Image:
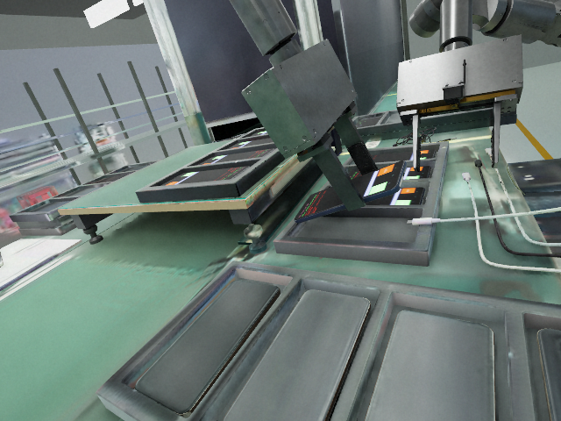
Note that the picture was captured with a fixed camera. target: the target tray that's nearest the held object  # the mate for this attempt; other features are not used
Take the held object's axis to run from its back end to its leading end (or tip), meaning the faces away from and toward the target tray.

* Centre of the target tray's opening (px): (353,222)
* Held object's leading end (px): (348,196)
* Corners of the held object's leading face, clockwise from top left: (312,198), (408,164), (399,193), (295,225)
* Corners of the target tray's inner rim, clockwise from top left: (310,208), (424,207), (415,242), (286,236)
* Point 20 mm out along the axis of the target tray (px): (351,209)
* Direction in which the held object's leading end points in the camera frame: [0.55, 0.78, 0.29]
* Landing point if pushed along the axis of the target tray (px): (352,221)
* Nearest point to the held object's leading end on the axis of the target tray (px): (349,197)

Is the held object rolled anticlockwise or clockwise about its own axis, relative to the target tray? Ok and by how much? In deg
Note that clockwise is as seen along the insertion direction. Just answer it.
Clockwise, 1 degree

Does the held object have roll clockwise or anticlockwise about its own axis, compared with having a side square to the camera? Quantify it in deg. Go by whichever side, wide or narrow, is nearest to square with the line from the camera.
Clockwise, 30 degrees

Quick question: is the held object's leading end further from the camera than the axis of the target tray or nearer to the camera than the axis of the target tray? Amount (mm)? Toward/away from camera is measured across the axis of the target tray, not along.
Hard to tell from this view: probably between 0.0 mm and 13.0 mm further. I'd look again from closer, or from another side.

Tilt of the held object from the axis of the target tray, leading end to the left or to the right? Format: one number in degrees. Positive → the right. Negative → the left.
20

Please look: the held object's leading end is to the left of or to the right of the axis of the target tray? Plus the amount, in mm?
Left, 0.7 mm
